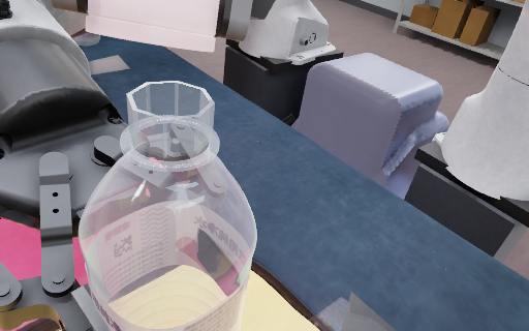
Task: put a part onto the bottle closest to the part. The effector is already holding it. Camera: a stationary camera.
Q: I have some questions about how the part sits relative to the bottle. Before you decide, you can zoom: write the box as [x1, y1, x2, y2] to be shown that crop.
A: [10, 0, 240, 230]
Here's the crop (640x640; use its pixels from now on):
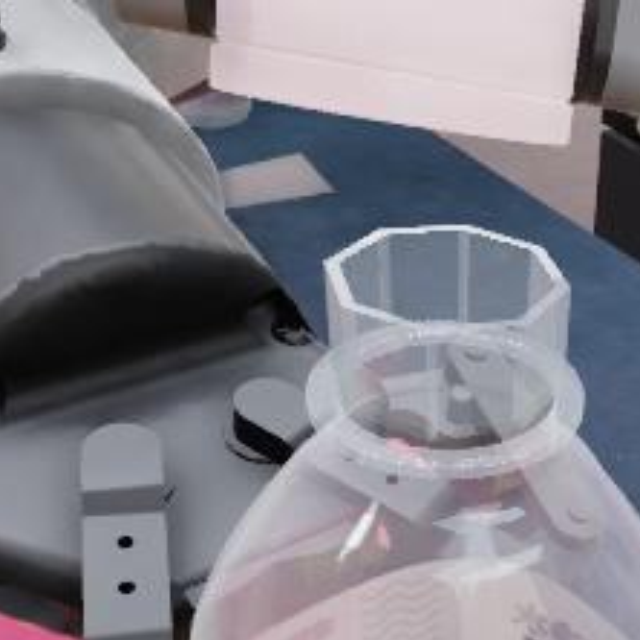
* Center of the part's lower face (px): (397, 116)
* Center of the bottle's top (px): (449, 273)
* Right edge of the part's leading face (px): (567, 144)
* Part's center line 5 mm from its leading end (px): (401, 60)
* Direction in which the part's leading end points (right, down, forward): [-0.17, 0.94, 0.29]
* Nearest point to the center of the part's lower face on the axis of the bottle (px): (448, 93)
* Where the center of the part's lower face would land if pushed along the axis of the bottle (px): (403, 305)
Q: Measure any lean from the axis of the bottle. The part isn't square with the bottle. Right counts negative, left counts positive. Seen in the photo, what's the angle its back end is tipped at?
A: -6°
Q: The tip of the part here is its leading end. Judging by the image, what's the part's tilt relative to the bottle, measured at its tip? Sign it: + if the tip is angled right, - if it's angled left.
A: -6°
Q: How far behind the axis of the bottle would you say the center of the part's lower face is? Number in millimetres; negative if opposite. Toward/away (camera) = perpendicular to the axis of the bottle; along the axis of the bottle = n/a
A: -7.4
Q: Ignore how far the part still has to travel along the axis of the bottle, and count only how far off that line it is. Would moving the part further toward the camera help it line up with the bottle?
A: No
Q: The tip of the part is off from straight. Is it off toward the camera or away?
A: toward
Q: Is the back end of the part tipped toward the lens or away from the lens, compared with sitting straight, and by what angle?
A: Away from the lens, 17°
